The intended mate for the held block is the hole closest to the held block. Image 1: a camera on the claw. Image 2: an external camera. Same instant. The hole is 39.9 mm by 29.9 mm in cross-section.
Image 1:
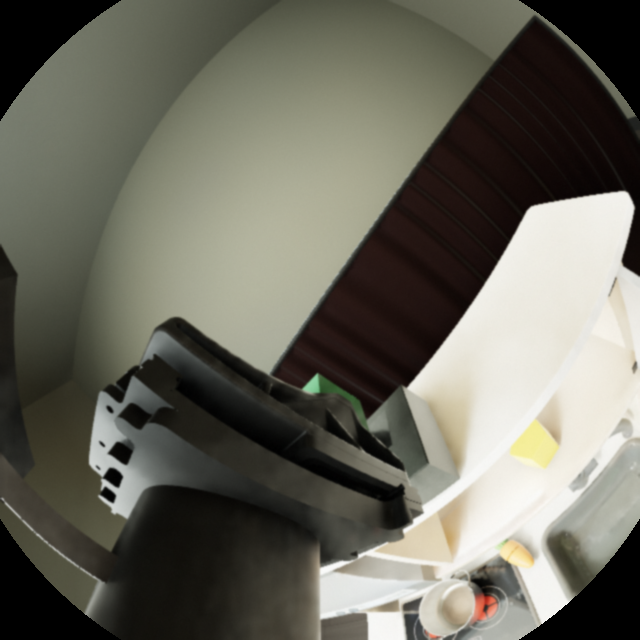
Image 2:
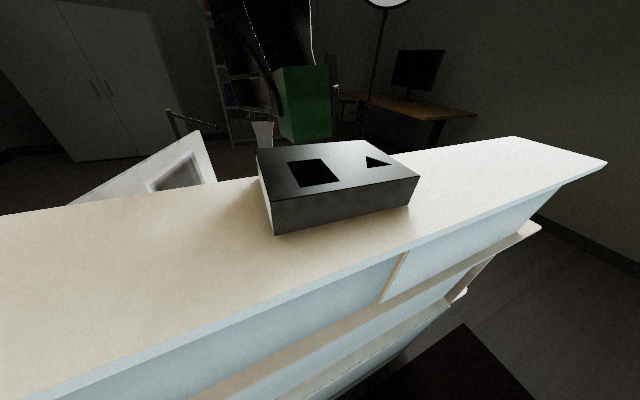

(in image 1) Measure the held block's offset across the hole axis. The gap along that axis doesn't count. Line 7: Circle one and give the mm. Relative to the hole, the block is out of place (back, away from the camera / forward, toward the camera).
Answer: Forward, toward the camera, 9.0 mm
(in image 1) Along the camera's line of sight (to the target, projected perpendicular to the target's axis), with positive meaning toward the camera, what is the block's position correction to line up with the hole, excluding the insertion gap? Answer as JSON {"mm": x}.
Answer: {"mm": -9.0}
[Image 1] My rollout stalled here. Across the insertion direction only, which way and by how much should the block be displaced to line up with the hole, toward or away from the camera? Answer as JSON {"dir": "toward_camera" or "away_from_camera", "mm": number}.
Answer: {"dir": "away_from_camera", "mm": 9.0}
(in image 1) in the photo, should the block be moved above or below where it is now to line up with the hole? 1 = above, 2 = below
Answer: 1
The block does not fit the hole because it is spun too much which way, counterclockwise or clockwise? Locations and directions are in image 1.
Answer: counterclockwise
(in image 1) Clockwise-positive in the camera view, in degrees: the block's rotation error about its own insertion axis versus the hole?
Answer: -3°
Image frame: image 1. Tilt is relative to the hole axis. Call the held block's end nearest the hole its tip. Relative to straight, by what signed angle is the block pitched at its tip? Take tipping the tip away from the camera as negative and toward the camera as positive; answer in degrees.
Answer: -10°
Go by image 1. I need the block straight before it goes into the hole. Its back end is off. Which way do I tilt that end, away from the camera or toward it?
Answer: Away from the camera.
